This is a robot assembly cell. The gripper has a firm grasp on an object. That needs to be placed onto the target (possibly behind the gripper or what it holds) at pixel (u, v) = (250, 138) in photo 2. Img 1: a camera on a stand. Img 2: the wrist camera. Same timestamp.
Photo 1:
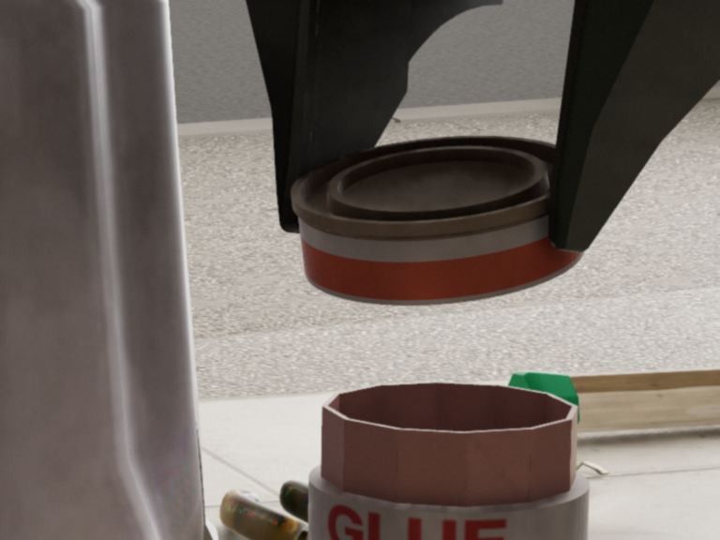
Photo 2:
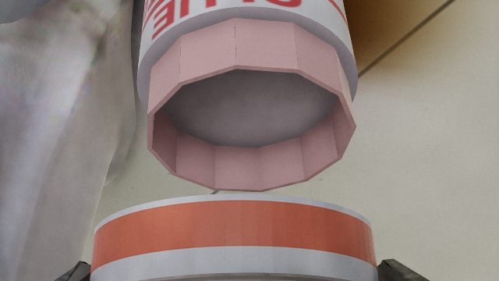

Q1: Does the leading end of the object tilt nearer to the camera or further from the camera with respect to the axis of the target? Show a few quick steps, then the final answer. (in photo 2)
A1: If it were straight, the object would be seen about 63° from end-on
It's seen about 75° from end-on
Its rear end leans 75 - 63 = 12° further from the camera, so its leading end points nearer to the camera
Answer: Nearer

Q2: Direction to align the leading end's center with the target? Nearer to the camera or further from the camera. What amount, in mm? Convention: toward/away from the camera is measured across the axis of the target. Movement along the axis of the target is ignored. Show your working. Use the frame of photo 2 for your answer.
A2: Photo 2: leading end at (235, 239), target at (250, 138)
Photo 1: leading end at (444, 257), target at (450, 405)
Let g be the gap along the axis, d the offset away from photo 2's camera, and s the offset to the right in photo 2
s ≈ -5.3 mm
In photo 2 it looks 25.0 mm out along the axis: 0.8 g + 0.6 d + 0.01 s = 25.0
In photo 1 it looks 35.4 mm out along the axis: 0.98 g - 0.17 d - 0.1 s = 35.4
Solving: g = 34.8 mm, d = -4.6 mm
Answer: Further, 4.6 mm

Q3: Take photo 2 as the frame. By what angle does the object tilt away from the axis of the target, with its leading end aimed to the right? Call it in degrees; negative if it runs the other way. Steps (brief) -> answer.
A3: Leading end at (235, 239)
10 mm back along its center line: (235, 279)
If it were straight, that would be at (236, 277)
The difference has a component of 0.7 px to the left
At about 4.15 px/mm, that's 0.7 / 4.15 = 0.2 mm
Its rear end leans asin(0.2 / 10) = 1° that way, so its leading end points to the right
Answer: 1

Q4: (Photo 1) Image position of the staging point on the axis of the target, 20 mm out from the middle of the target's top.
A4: (452, 323)

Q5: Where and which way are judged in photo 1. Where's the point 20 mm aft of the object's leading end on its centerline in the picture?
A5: (436, 177)

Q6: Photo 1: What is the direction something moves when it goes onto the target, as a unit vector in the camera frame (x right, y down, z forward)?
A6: [-0.02, 0.99, 0.15]

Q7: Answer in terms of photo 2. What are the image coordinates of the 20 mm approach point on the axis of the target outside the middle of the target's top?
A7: (253, 197)

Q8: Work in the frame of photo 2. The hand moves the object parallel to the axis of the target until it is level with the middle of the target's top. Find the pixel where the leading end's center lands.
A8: (232, 129)

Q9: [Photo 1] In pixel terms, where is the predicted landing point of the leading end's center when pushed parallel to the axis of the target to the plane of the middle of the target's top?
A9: (440, 400)
